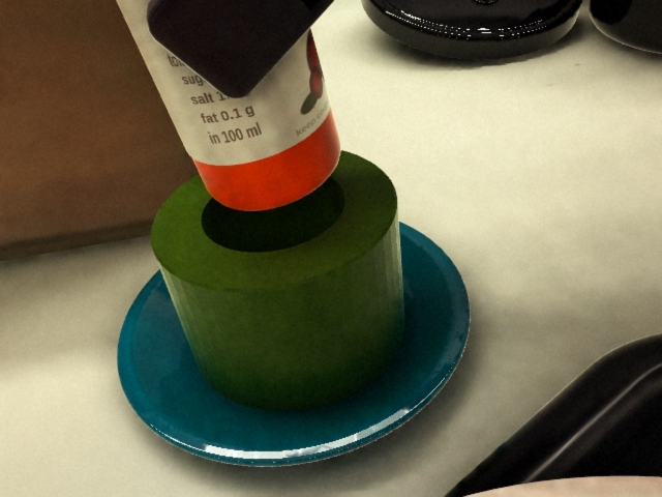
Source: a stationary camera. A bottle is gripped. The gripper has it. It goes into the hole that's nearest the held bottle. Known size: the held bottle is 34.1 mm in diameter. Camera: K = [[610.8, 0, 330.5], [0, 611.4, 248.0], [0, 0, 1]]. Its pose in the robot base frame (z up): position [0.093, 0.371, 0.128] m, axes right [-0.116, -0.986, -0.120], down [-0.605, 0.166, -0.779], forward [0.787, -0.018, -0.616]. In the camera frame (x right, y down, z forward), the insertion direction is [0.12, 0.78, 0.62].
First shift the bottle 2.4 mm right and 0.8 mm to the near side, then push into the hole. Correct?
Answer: No. That move goes the wrong way. Swing the bottle's top 7.3° right, pivoting on its lower end. Shift the bottle 2.4 mm left and 0.8 mm to the near side. Then guide it straight in.
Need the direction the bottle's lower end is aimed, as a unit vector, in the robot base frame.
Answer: [0.03, -0.12, -0.99]
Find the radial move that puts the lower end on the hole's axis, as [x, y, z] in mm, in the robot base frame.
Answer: [-0.9, 2.3, 0.0]
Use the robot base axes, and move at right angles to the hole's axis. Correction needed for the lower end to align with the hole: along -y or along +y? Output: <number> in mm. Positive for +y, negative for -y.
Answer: 2.3
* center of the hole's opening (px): (273, 206)
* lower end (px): (276, 172)
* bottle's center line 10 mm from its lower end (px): (263, 137)
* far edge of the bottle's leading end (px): (268, 141)
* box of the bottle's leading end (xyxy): [214, 135, 340, 215]
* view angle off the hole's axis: 56.8°
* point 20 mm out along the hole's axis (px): (257, 134)
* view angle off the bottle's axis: 58.6°
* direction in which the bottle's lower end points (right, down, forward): [0.24, 0.73, 0.64]
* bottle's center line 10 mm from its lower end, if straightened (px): (268, 135)
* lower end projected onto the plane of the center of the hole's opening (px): (282, 202)
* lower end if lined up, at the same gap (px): (266, 176)
